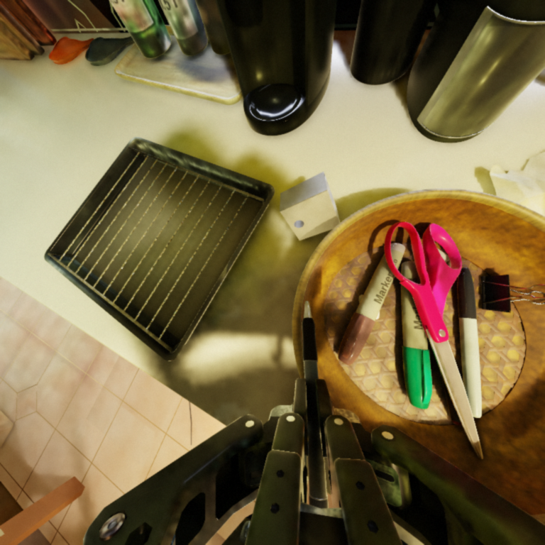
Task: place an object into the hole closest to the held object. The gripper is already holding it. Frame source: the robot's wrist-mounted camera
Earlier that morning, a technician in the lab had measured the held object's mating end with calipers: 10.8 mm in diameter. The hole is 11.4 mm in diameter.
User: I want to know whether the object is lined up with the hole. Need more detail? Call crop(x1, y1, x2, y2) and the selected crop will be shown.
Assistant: crop(220, 160, 410, 350)
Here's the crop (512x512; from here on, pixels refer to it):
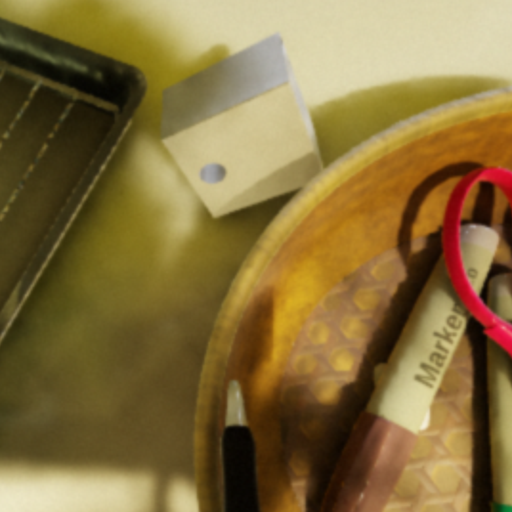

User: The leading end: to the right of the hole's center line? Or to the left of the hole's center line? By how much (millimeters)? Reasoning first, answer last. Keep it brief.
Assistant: Leading end at [234, 381], hole at [212, 173]
Gap along the axis ≈ 93.0 mm
Pushed straight in, it lands at [221, 182]
Its miss has a component of 8.2 px to the right
Scale that way ≈ 2.37 px/mm
Offset = 8.2 / 2.37 = 3.5 mm
Final answer: right, 3.5 mm

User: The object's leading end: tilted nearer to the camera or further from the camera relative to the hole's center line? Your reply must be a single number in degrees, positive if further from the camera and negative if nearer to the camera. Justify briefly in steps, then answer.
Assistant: If it were straight, the object would be seen about 66° from end-on
It's seen about 67° from end-on
Its rear end leans 67 - 66 = 1° further from the camera, so its leading end points nearer to the camera
Final answer: -1

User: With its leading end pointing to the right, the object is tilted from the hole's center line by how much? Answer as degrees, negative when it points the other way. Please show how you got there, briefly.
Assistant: Leading end at [234, 381]
30 mm back along its center line: [239, 475]
If it were straight, that would be at [239, 474]
The difference has a component of 0.4 px to the left
At about 3.42 px/mm, that's 0.4 / 3.42 = 0.1 mm
Its rear end leans asin(0.1 / 30) = 0° that way
Final answer: 0

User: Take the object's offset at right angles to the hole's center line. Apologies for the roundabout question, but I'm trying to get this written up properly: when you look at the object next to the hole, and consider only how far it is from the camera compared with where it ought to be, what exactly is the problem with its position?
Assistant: It's too far from the camera

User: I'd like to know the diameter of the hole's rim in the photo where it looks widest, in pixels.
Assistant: 27 px

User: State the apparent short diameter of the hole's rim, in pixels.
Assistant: 20 px

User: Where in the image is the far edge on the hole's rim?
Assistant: [213, 183]

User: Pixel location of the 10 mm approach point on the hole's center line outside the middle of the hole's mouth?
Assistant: [213, 190]

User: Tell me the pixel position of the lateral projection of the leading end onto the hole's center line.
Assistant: [222, 375]
